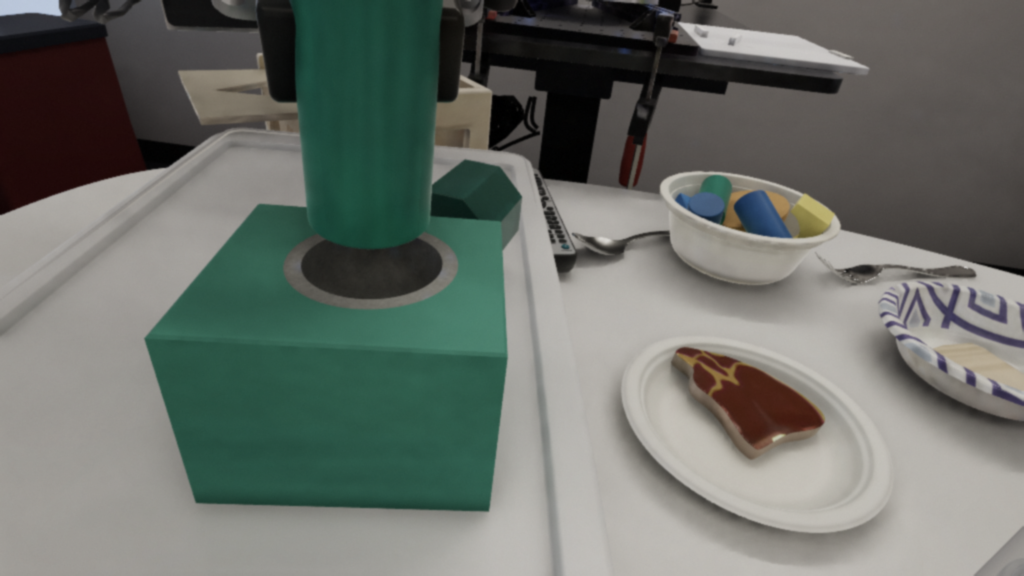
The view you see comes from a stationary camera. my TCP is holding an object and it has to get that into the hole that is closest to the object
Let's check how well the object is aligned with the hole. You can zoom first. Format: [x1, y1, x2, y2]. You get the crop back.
[110, 0, 580, 470]
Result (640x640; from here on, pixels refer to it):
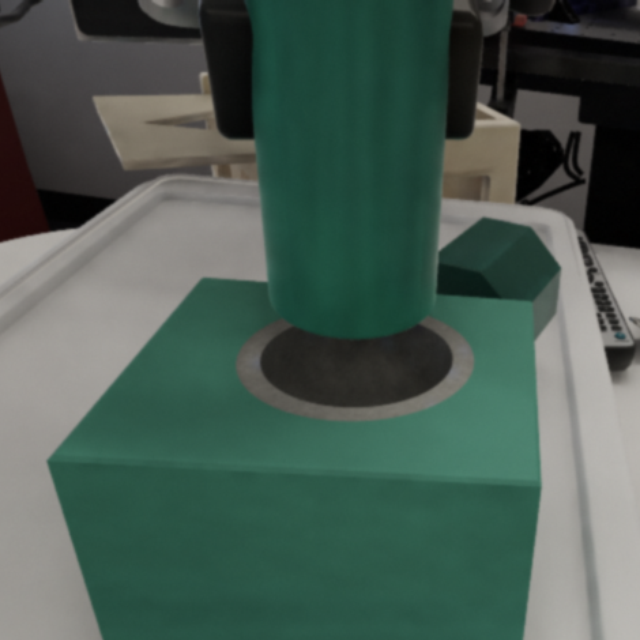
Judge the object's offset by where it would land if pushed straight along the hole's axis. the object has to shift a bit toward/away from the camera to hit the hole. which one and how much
toward, 3.2 mm
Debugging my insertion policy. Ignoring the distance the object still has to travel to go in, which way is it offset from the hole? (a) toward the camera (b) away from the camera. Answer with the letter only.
b
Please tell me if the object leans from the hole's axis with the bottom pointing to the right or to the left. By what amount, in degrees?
left, 1.1°
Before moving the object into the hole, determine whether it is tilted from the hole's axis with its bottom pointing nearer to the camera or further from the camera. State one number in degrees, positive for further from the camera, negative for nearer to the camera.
+5.5
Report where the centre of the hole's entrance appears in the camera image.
(359, 355)
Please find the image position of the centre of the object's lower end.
(354, 295)
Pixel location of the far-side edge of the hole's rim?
(357, 313)
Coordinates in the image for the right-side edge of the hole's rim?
(452, 353)
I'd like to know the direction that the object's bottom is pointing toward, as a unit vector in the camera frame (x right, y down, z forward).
[-0.14, 0.79, 0.60]
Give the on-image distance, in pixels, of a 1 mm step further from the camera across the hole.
2.7
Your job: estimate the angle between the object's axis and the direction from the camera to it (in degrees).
59.0°
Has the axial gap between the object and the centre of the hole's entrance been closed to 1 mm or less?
no
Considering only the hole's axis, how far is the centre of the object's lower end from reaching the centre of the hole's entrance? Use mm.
10.8 mm
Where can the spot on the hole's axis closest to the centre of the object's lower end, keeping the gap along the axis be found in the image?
(357, 303)
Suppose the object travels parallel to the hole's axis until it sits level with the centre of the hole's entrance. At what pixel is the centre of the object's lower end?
(356, 347)
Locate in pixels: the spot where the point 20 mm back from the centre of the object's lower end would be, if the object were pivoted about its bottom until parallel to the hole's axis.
(350, 187)
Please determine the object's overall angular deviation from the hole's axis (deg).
5.6°
